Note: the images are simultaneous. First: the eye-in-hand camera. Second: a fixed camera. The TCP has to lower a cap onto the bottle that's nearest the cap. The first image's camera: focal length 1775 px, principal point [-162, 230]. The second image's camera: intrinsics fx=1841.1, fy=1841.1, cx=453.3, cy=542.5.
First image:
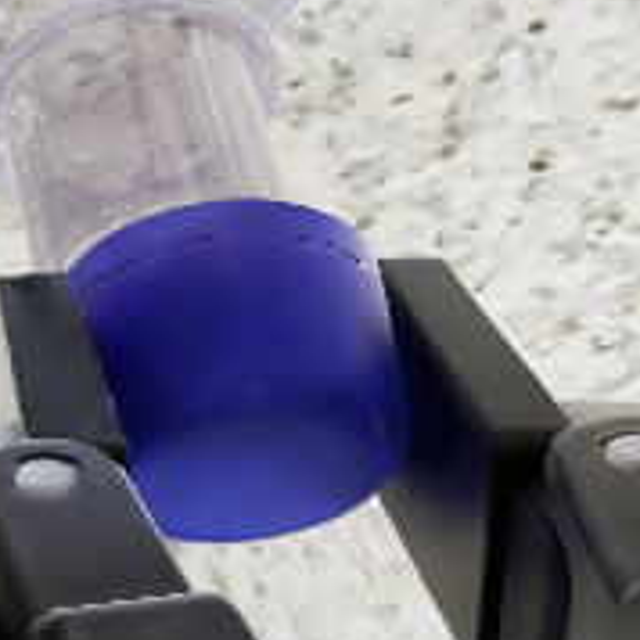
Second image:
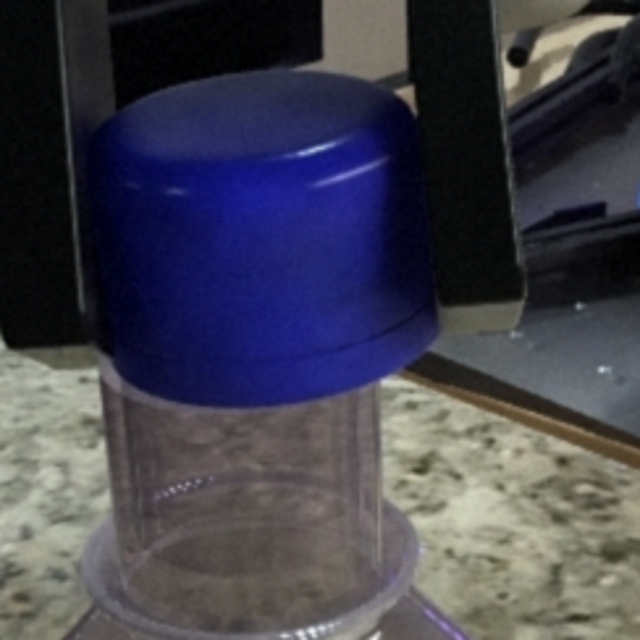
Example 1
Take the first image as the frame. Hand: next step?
Swing the cap's rear end 5 deg right, pivoting on its leading end. Shift the cap 3.2 mm left and 1.9 mm closer to the camera. Then slide it straight on.
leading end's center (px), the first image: [213, 294]
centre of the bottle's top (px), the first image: [170, 271]
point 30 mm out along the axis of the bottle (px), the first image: [251, 558]
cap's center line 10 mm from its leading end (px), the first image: [230, 385]
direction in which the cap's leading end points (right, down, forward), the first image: [-0.02, -0.80, 0.60]
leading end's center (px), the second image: [278, 331]
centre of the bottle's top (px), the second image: [239, 352]
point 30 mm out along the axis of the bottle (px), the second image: [219, 15]
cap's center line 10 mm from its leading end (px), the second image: [262, 225]
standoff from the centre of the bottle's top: 2.4 mm
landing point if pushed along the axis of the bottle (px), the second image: [279, 356]
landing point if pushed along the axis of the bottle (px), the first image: [207, 273]
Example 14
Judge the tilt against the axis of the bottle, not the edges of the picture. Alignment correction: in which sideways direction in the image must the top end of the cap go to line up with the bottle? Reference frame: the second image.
Right
